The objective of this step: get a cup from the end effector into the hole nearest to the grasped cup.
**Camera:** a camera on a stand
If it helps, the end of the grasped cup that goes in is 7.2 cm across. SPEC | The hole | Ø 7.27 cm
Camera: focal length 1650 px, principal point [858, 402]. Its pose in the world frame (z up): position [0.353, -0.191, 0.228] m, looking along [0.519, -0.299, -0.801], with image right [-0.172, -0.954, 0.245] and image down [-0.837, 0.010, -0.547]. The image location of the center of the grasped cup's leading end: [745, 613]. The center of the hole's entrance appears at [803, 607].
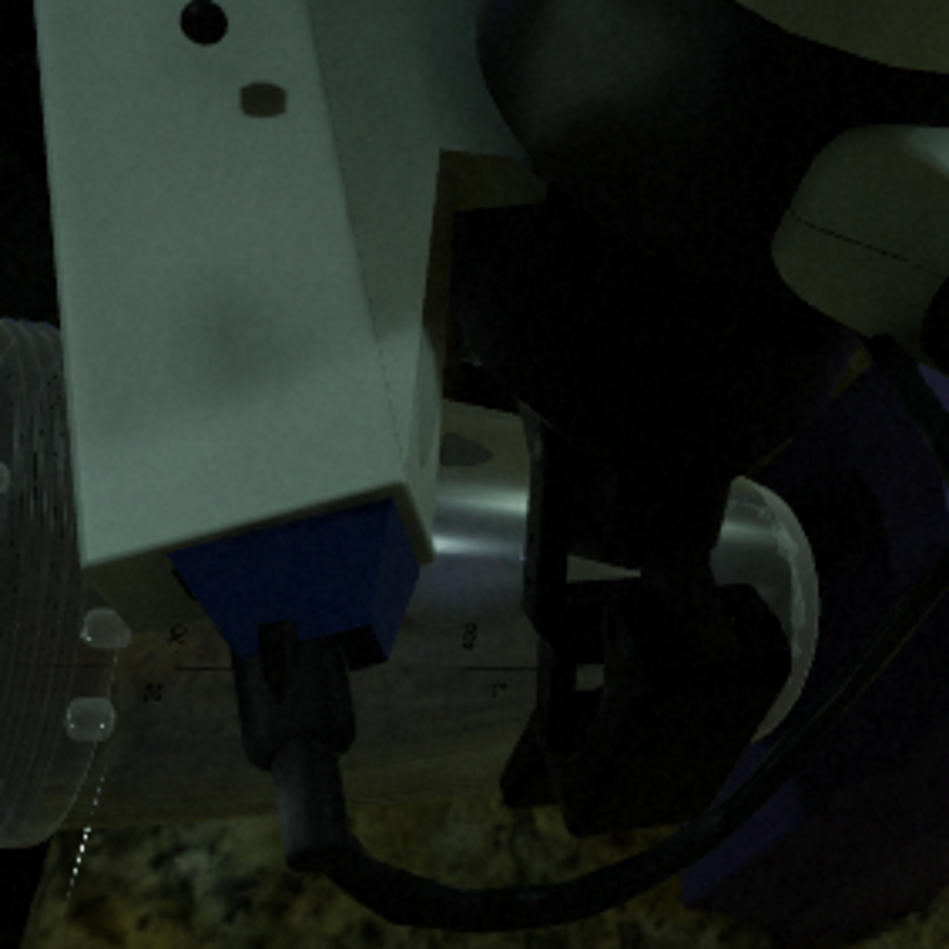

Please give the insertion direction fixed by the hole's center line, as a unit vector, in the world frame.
[-0.08, -0.93, -0.37]

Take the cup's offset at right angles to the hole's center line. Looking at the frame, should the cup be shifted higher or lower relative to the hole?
Higher

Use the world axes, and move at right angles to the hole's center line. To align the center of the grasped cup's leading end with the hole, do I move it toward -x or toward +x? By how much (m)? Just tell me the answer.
0.0021 m -x

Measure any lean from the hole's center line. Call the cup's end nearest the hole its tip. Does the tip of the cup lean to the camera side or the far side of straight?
It leans to the far side, by 7°.

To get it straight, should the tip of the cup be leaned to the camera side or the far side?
Lean it 7° to the camera side.

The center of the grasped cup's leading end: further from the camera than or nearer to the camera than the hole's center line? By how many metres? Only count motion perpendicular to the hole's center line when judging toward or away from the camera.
0.0117 m further

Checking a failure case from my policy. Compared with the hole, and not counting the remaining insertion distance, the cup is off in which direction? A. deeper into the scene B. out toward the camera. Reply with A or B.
A

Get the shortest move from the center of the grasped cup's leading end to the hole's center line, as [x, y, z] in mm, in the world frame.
[-2.1, -4.4, 11.7]

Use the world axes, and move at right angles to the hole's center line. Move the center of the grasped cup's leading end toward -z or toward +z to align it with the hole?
+z

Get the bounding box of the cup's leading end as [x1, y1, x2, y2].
[675, 490, 823, 740]

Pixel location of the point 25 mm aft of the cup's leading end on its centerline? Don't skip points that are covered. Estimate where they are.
[664, 609]

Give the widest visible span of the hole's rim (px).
290

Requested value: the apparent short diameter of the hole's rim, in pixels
152

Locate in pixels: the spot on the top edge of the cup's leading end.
[760, 490]

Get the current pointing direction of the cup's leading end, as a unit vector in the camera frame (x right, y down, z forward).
[0.76, 0.12, 0.63]

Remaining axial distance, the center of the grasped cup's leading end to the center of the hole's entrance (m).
0.0096 m

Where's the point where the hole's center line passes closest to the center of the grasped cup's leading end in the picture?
[772, 599]

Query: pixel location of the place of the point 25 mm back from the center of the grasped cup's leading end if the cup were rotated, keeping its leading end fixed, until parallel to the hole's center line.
[660, 594]

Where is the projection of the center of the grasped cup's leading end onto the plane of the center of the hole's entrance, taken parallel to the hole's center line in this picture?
[776, 620]
